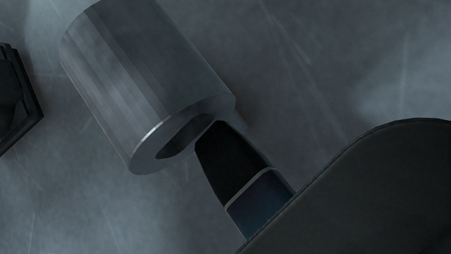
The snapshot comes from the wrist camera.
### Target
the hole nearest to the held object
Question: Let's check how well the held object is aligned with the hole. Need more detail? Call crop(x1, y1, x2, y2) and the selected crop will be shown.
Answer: crop(130, 84, 300, 254)
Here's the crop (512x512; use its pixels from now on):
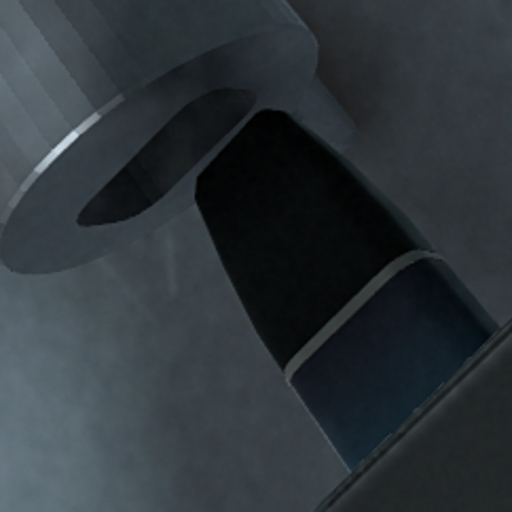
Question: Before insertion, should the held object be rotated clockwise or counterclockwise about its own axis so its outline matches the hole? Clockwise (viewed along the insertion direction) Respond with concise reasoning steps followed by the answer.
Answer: Across its leading end, its midline runs from (196, 190) to (277, 103)
Matched to the hole, that would run from (198, 191) to (275, 103)
So it's rolled about 4° clockwise
So: Counterclockwise
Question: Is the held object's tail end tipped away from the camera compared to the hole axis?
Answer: No
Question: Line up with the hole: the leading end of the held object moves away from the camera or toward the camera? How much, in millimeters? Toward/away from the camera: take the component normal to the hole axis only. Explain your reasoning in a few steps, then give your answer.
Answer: Leading end at (236, 147), hole at (168, 159)
Gap along the axis ≈ 2.7 mm
Pushed straight in, it lands at (223, 130)
Its miss has a component of 10.0 px away from the camera
Scale that way ≈ 2.63 px/mm
Offset = 10.0 / 2.63 = 3.8 mm
So: 3.8 mm toward
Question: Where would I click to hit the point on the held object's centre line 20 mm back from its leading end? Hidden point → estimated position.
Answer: (328, 270)
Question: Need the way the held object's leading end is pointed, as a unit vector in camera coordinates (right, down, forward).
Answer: [-0.55, -0.68, 0.49]
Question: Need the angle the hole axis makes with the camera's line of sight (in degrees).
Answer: 71
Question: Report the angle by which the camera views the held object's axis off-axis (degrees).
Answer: 60
